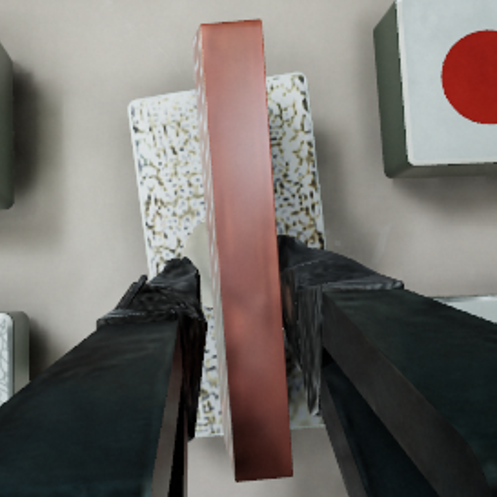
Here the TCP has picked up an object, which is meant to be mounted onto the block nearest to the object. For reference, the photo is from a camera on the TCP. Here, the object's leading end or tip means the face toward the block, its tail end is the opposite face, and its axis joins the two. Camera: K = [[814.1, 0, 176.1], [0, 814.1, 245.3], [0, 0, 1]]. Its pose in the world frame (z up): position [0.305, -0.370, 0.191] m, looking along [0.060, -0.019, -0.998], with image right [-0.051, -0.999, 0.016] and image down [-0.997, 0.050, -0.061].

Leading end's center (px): (232, 241)
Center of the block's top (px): (236, 254)
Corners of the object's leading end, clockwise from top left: (191, 40), (243, 36), (271, 429), (222, 434)
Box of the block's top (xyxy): [125, 71, 349, 442]
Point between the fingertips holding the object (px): (239, 263)
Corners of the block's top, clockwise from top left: (125, 89), (308, 71), (349, 422), (161, 442)
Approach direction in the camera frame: [-0.02, 0.06, 1.00]
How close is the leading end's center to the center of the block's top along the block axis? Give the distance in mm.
Unclear when looking along the axis: roughly 0 to 14 mm. A side view would help.
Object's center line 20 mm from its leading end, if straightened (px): (243, 233)
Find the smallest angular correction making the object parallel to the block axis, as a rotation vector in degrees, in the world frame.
[0, 11, 0]
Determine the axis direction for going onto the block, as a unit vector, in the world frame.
[0.00, 0.00, -1.00]
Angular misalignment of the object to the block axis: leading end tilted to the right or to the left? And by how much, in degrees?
Left, 1°
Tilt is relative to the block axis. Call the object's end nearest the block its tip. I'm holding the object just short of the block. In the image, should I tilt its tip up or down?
Down
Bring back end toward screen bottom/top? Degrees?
Toward screen top, 11°
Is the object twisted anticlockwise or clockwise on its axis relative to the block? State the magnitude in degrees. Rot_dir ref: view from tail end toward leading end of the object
Clockwise, 1°
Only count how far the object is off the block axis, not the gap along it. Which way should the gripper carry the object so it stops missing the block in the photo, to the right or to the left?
It should carry it to the right.
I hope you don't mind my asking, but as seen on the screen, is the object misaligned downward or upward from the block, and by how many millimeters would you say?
Upward, 1.9 mm
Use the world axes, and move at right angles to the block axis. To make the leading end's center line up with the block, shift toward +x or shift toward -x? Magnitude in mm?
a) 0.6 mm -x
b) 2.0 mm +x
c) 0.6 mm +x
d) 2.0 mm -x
d
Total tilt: 11°
